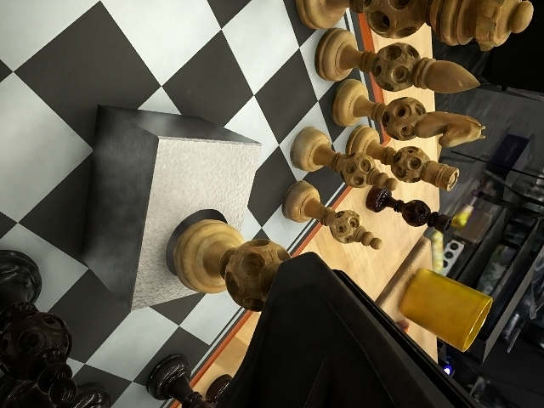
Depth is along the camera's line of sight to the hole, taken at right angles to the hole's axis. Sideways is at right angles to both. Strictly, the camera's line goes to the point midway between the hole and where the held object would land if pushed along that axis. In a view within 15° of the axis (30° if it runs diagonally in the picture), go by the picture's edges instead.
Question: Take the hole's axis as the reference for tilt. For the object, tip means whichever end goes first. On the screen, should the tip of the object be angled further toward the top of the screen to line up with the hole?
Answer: Yes

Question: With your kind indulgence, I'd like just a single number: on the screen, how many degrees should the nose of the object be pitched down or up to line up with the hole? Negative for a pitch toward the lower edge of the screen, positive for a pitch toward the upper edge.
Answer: +8°

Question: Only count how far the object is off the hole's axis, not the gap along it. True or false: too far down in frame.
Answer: True

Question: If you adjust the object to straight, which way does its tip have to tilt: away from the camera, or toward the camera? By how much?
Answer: Toward the camera, 27 degrees

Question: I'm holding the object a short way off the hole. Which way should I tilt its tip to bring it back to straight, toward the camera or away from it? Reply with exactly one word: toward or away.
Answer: toward

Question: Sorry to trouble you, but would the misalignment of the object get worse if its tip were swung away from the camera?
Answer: Yes
